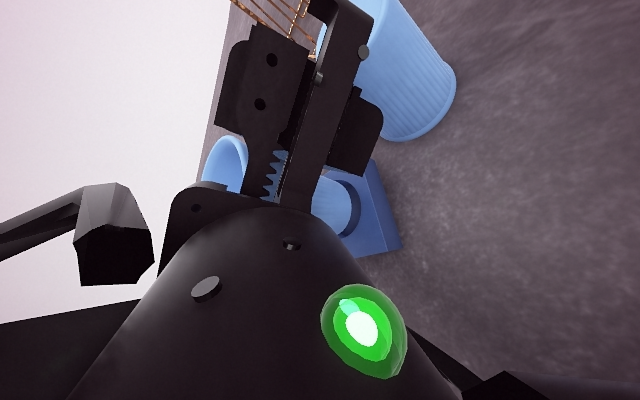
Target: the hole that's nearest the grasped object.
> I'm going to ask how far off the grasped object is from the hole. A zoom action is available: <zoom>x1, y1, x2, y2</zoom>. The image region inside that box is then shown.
<zoom>300, 160, 400, 260</zoom>
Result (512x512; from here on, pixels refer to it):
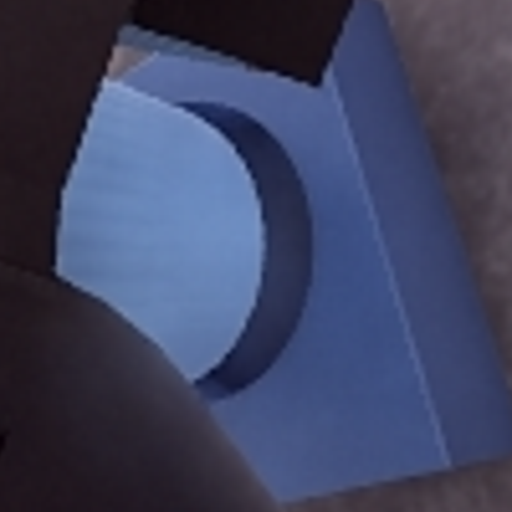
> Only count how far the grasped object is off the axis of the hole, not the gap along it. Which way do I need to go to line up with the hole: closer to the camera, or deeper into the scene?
Deeper into the scene.
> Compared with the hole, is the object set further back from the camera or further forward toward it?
Further forward
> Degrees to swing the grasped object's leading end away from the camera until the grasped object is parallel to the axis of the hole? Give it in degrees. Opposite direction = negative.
0
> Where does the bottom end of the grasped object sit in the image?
(150, 249)
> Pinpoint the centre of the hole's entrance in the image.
(183, 251)
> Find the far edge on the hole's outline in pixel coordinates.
(79, 243)
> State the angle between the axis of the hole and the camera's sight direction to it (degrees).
40
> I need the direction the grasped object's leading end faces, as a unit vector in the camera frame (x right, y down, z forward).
[0.70, 0.08, 0.71]
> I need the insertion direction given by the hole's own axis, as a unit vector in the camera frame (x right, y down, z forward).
[0.70, 0.08, 0.71]
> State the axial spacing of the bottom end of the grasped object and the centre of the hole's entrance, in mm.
15.8
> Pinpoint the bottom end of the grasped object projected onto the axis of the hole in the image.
(132, 247)
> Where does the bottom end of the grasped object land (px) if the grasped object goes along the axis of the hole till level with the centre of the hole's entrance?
(202, 253)
